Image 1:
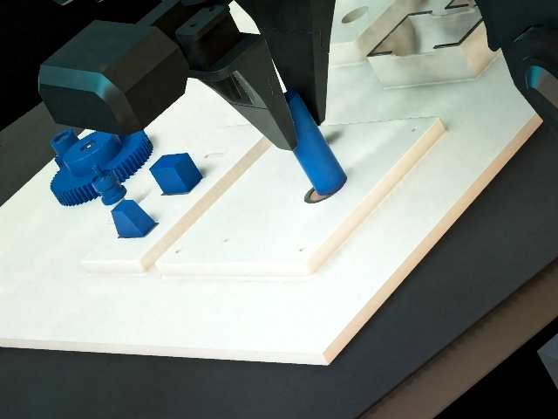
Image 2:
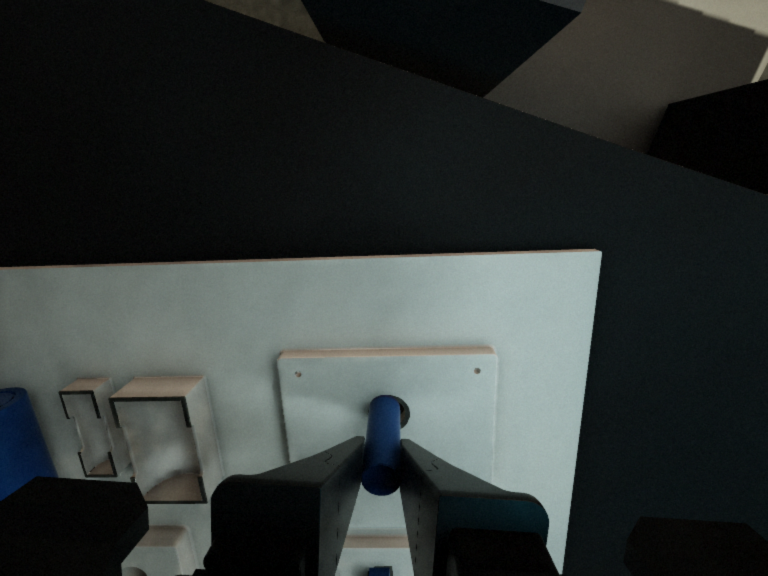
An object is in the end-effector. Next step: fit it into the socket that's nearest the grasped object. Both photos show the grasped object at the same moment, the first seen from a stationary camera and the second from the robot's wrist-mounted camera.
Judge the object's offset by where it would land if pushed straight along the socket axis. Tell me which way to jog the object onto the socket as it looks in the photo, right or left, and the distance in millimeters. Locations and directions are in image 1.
Left, 3.9 millimeters

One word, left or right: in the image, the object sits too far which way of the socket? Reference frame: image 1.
right

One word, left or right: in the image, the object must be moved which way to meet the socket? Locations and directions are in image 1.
left

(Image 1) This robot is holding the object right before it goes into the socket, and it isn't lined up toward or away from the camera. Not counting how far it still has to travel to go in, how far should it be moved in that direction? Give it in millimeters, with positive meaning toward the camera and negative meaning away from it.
-1.7 mm

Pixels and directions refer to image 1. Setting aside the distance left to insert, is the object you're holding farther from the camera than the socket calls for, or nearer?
Nearer
